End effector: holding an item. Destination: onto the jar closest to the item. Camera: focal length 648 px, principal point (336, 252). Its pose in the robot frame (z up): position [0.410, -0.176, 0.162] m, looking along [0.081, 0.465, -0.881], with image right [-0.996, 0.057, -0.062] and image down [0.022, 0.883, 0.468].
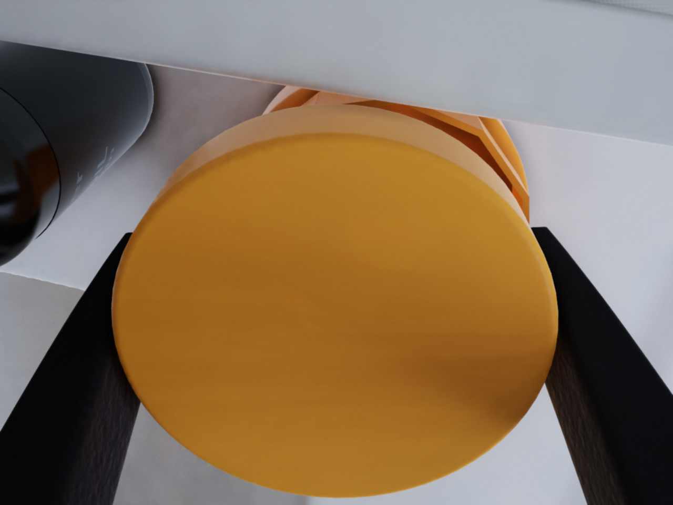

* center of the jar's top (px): (376, 249)
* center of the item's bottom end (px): (335, 295)
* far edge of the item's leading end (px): (328, 438)
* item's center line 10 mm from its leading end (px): (333, 327)
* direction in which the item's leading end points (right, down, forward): [0.03, -0.49, 0.87]
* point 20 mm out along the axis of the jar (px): (375, 297)
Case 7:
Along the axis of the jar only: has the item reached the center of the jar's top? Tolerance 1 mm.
no
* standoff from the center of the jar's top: 22 mm
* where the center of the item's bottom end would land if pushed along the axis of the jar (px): (342, 242)
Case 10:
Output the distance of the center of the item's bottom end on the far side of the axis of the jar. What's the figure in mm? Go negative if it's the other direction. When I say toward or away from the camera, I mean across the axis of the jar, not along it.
-1
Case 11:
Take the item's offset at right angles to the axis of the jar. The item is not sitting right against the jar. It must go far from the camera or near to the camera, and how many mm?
Far from the camera, by 1 mm.
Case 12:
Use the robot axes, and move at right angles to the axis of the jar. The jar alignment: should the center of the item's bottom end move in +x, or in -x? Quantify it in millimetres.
-x, 7 mm
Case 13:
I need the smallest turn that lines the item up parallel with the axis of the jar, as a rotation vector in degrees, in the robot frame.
[2, 2, 0]
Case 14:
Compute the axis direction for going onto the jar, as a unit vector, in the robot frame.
[0.00, 0.00, -1.00]
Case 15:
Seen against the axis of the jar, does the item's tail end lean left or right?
right
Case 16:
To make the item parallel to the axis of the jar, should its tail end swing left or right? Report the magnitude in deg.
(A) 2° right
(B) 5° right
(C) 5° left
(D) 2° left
D
